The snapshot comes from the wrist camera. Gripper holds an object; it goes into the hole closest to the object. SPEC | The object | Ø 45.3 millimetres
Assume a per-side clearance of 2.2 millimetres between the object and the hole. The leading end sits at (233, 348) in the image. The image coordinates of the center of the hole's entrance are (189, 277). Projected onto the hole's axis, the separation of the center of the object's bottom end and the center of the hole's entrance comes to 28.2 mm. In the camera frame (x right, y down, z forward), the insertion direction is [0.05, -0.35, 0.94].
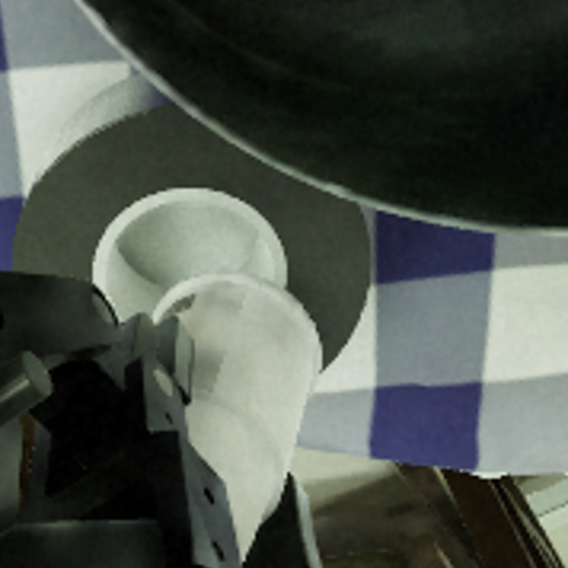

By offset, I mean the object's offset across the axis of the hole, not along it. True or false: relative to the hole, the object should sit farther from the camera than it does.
False
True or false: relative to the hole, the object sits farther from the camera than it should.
True
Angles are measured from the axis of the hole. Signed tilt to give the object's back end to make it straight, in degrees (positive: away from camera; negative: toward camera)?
+6.1°
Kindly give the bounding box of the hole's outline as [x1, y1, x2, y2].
[105, 200, 273, 348]
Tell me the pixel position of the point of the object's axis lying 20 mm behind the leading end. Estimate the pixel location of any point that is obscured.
(219, 388)
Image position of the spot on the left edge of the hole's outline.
(106, 285)
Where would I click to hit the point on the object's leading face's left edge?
(150, 345)
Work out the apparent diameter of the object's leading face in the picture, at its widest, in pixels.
176
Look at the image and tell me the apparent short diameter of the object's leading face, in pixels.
149
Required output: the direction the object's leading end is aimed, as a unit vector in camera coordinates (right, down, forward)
[0.30, -0.27, 0.92]
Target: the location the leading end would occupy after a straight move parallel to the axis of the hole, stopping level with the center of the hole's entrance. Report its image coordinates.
(225, 294)
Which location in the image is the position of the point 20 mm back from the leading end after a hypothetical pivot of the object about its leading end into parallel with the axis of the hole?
(240, 395)
